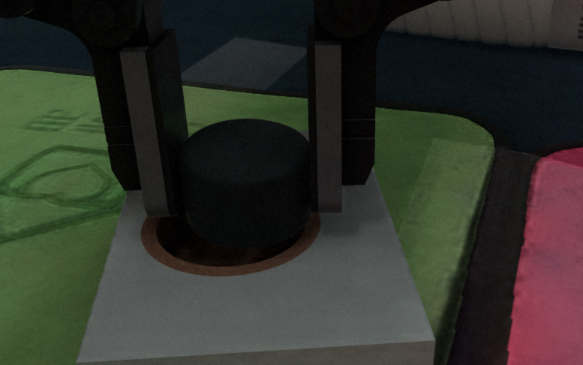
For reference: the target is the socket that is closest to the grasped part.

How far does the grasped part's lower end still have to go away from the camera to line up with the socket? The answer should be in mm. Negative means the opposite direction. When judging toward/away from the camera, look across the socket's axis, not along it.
+1.2
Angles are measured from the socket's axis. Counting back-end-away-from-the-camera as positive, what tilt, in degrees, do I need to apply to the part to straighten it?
4 degrees
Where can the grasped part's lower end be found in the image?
(250, 211)
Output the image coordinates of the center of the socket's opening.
(231, 223)
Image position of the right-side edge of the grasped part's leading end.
(312, 206)
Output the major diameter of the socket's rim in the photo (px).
149 px
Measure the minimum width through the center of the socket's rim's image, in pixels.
78 px
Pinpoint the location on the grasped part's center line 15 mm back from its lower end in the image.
(245, 156)
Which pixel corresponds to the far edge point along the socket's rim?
(229, 187)
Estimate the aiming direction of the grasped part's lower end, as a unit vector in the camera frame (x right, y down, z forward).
[0.03, 0.83, 0.55]
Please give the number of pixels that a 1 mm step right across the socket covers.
4.2
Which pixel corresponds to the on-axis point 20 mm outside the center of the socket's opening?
(225, 147)
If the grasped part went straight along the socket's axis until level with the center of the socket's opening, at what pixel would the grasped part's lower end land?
(250, 224)
